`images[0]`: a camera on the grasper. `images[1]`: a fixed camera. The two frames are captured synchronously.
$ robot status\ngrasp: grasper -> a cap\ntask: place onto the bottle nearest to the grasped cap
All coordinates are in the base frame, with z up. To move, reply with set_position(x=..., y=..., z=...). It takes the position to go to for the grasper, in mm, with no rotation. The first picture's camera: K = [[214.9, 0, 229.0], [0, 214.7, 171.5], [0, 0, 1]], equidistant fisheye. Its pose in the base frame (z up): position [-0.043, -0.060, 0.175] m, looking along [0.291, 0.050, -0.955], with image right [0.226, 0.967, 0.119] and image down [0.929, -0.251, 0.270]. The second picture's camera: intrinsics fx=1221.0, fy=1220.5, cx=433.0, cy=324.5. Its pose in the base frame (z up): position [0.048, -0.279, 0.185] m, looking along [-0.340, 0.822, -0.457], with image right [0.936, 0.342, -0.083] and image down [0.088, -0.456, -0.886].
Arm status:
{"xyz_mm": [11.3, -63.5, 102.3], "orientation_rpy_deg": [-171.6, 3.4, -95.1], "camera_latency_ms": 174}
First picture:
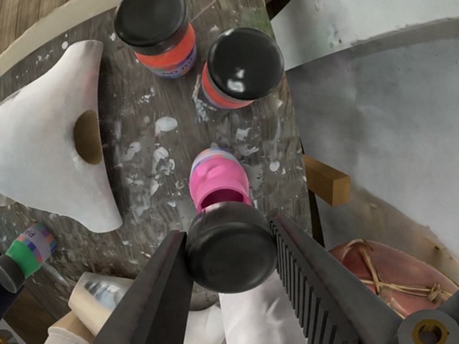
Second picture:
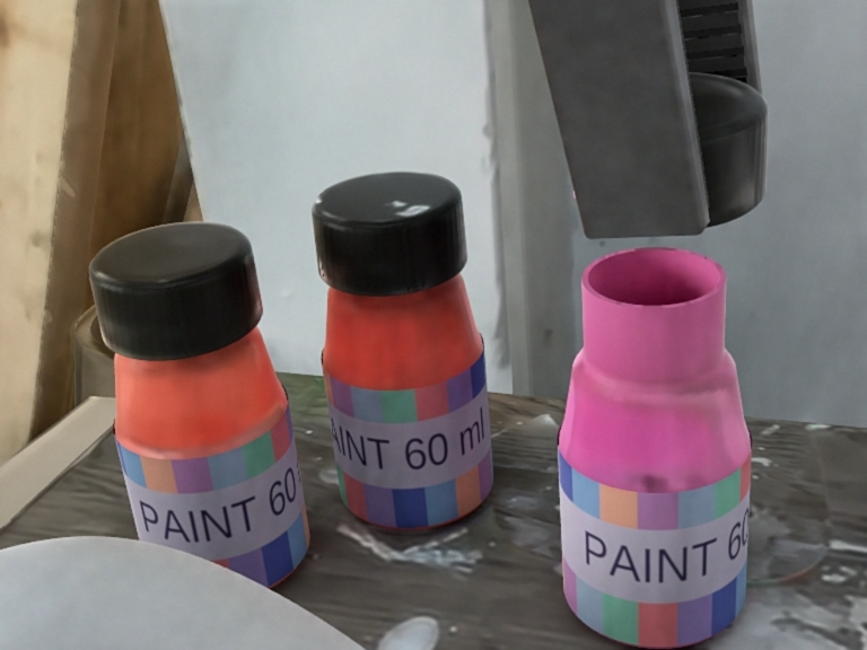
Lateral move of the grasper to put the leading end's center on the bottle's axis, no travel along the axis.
set_position(x=8.3, y=-62.8, z=102.3)
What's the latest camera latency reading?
174 ms
